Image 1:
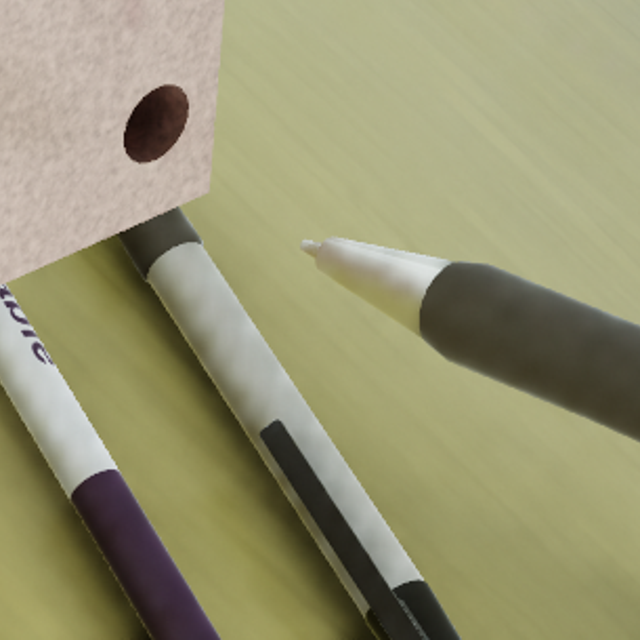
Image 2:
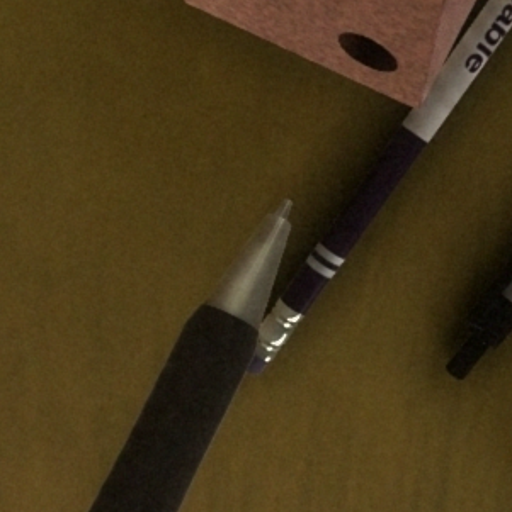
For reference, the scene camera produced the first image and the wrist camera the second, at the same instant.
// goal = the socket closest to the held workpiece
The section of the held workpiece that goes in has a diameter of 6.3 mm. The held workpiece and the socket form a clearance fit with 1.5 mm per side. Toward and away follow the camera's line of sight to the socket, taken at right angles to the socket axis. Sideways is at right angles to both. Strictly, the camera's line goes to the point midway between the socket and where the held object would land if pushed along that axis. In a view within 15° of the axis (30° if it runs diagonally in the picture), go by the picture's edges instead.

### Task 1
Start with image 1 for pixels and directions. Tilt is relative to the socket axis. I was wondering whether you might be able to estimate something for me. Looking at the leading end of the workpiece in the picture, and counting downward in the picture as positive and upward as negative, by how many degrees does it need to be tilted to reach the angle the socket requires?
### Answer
-9°
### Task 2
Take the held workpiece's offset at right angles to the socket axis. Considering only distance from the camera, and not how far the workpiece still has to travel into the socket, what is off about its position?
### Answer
It is too far from the camera
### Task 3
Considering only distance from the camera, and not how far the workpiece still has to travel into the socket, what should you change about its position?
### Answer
Move it closer to the camera
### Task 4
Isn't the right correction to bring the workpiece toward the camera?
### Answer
Yes
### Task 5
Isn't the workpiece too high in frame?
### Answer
No
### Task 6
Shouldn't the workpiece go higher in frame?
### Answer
Yes
